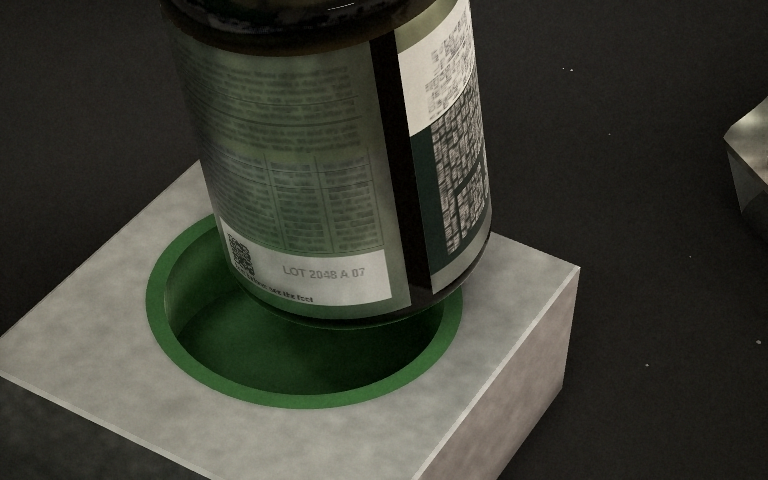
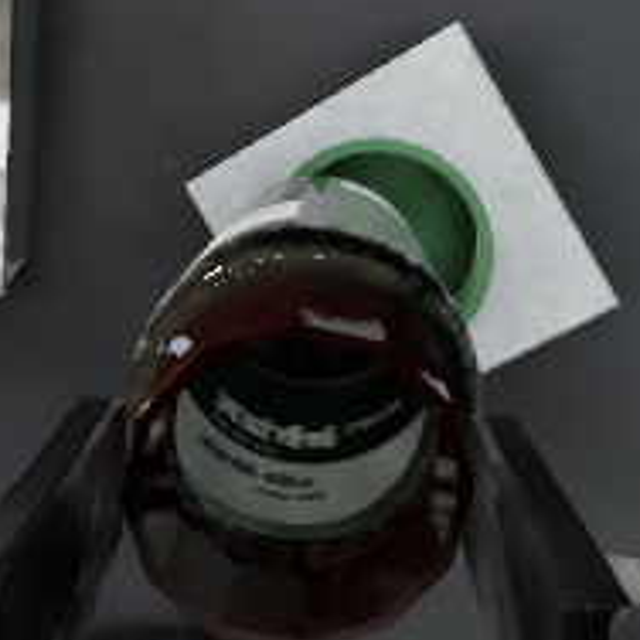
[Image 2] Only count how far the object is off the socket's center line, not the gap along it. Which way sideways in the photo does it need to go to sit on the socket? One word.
right
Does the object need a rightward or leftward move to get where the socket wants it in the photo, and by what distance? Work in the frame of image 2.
Rightward, 18 mm
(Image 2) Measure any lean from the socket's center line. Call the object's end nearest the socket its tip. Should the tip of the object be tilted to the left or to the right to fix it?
The tip should be tilted to the right.
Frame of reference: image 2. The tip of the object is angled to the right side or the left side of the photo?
It is angled to the left side.
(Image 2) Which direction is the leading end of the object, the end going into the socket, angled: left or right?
left
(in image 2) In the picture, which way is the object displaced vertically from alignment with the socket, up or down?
Down
